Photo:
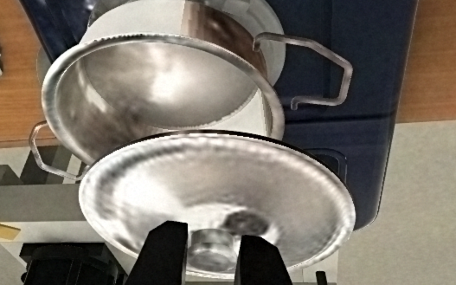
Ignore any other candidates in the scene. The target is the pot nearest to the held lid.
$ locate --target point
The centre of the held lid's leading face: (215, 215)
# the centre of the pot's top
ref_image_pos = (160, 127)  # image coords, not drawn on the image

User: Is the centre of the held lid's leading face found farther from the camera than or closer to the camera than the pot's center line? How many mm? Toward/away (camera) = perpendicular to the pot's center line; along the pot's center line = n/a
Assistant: Farther, 9 mm
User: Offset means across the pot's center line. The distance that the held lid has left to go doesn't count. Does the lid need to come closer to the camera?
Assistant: Yes.
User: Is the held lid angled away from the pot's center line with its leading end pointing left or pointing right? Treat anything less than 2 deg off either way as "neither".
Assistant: neither
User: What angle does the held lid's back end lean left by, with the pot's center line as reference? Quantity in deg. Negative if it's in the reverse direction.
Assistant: 1
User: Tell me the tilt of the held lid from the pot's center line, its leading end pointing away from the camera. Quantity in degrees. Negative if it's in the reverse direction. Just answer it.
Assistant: 2
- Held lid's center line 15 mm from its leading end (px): (212, 256)
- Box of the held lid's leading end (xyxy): [79, 127, 355, 274]
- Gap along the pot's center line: 29 mm
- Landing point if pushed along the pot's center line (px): (218, 147)
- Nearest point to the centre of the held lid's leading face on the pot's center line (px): (149, 195)
